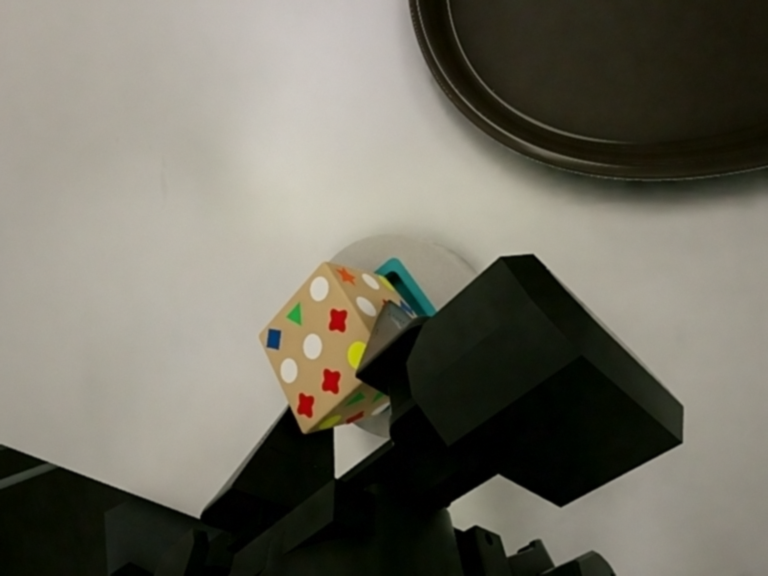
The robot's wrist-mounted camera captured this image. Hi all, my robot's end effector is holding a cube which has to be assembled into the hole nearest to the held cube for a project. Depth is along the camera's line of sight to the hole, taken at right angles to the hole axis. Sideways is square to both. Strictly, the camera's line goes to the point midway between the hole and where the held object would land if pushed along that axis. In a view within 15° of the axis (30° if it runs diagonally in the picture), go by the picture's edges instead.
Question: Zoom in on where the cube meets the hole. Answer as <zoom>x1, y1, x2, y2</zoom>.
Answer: <zoom>310, 230, 540, 460</zoom>
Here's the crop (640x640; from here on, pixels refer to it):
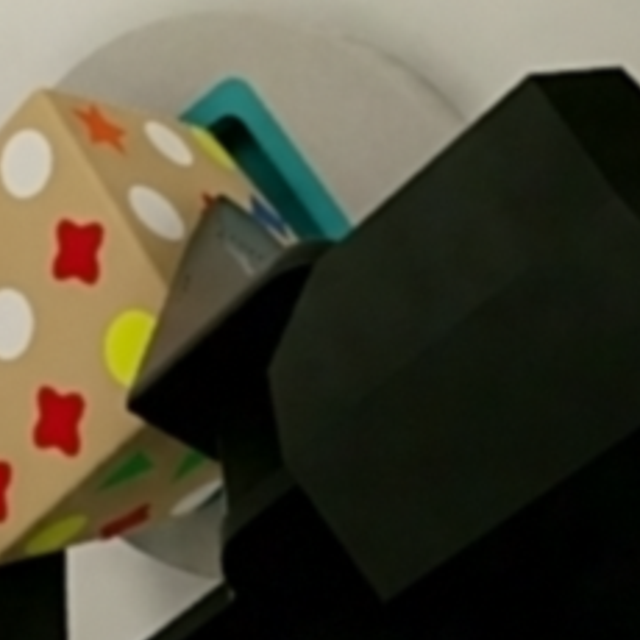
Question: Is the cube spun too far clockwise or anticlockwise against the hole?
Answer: anticlockwise
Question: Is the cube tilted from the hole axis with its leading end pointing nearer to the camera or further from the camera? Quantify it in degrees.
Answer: 3 deg nearer
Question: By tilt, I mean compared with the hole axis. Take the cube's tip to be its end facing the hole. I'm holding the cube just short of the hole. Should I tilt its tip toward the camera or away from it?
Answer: Away from the camera.
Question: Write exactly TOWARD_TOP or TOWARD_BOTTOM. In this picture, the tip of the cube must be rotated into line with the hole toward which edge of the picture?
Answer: TOWARD_TOP
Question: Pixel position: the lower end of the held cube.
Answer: [201, 319]
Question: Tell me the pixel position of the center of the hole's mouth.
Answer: [210, 298]
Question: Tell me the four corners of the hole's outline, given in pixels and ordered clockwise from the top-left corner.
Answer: [48, 264], [229, 101], [401, 337], [191, 488]
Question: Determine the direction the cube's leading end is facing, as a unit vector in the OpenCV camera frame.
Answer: [0.55, 0.11, 0.83]
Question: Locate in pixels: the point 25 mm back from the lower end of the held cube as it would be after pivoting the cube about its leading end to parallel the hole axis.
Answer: [139, 342]
